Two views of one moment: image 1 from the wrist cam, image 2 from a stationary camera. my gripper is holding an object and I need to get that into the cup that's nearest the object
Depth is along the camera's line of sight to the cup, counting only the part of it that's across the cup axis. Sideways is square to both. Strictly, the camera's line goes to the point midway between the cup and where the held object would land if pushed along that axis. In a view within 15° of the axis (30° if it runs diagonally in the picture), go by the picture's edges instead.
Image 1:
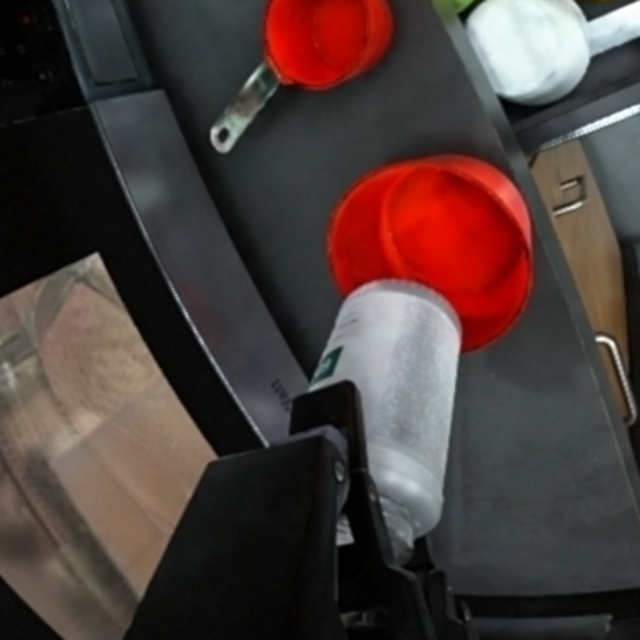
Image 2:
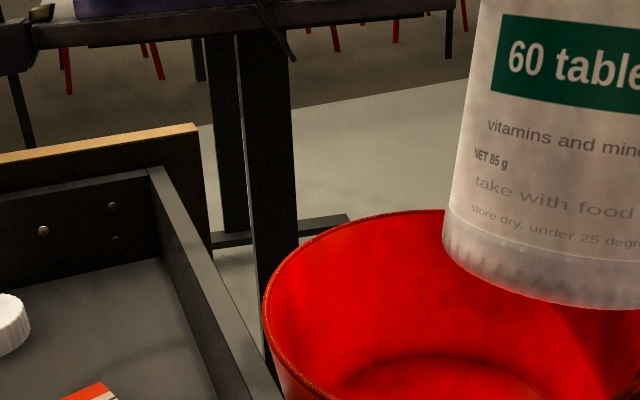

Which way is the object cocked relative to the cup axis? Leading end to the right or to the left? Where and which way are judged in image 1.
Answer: left
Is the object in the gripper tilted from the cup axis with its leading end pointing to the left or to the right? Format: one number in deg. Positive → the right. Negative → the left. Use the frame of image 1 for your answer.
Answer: -14
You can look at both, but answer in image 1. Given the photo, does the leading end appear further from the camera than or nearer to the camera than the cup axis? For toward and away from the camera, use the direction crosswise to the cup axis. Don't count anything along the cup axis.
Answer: further
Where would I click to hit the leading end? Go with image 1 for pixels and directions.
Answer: [400, 324]
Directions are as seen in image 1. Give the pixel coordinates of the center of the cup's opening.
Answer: [422, 267]
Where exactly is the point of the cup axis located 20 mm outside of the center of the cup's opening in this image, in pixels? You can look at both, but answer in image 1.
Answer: [405, 288]
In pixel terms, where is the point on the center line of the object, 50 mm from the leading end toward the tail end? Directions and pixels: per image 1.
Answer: [377, 413]
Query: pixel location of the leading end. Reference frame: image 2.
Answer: [555, 268]
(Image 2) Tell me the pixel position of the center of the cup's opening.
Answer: [451, 300]
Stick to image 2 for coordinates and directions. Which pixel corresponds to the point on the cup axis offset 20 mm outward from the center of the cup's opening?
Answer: [453, 228]
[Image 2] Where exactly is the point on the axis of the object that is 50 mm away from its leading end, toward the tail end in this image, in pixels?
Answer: [599, 46]
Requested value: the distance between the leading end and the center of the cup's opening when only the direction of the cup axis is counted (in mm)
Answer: 12.5 mm
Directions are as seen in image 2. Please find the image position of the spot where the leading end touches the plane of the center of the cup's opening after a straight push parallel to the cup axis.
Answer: [550, 314]
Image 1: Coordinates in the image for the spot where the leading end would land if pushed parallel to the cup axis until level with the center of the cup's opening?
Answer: [411, 310]
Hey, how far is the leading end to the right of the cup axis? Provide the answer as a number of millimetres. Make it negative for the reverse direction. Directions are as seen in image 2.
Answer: 23.4
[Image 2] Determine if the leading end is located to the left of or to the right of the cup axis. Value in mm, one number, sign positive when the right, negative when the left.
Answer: 23.4
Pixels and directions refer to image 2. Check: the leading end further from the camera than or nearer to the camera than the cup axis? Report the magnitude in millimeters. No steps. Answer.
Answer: nearer, 2.0 mm
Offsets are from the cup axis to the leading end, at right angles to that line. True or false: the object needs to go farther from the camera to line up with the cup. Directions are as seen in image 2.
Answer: True
